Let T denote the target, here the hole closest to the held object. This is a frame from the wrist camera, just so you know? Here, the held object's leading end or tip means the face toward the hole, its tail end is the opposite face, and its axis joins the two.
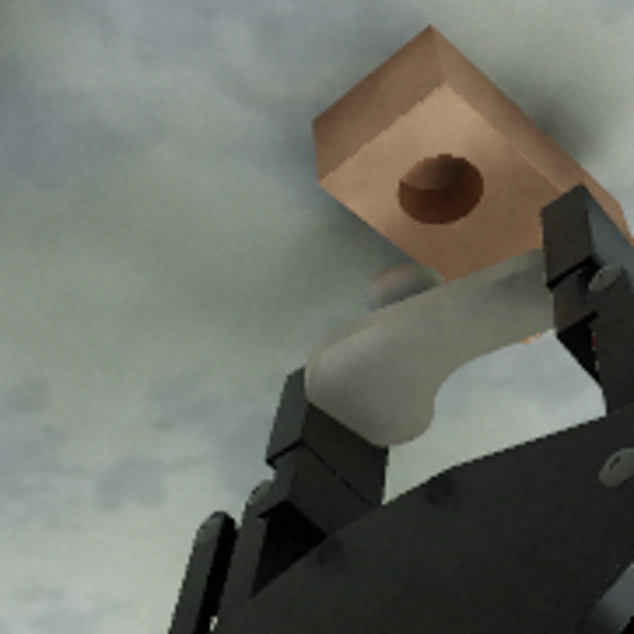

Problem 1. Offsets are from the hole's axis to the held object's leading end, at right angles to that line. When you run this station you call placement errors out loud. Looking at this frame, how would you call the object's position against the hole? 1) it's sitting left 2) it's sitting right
1
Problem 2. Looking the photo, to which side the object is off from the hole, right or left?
Left
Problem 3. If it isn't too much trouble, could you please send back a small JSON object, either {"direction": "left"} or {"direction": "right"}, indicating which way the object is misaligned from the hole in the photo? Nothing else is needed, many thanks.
{"direction": "left"}
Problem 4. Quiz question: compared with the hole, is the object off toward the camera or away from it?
Away from it
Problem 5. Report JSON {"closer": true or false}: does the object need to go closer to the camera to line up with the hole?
{"closer": true}
